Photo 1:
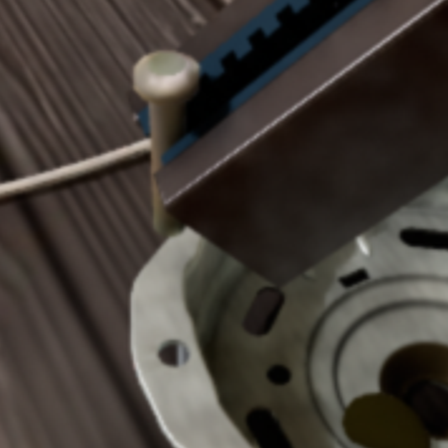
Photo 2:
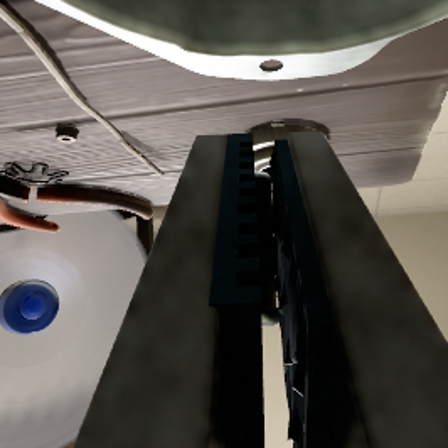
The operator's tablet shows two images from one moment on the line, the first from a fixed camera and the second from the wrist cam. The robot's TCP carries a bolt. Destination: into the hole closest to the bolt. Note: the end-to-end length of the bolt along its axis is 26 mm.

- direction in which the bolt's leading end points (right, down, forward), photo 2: [-0.03, -0.96, 0.28]
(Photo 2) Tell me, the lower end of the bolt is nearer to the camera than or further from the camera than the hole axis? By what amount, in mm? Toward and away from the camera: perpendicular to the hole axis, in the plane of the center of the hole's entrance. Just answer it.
0.5 mm further
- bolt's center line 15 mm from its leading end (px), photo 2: [262, 257]
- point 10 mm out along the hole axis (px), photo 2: [273, 111]
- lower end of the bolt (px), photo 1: [170, 228]
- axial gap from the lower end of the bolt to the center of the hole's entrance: 22.2 mm
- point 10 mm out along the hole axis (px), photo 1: [177, 307]
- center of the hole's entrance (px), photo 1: [173, 352]
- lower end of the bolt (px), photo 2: [259, 174]
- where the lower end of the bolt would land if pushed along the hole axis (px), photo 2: [255, 68]
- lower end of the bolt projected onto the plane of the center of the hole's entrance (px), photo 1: [164, 336]
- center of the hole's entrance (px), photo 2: [271, 65]
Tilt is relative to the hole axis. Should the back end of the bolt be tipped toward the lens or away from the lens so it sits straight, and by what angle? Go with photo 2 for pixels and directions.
Toward the lens, 3°
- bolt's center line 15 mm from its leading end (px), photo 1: [168, 140]
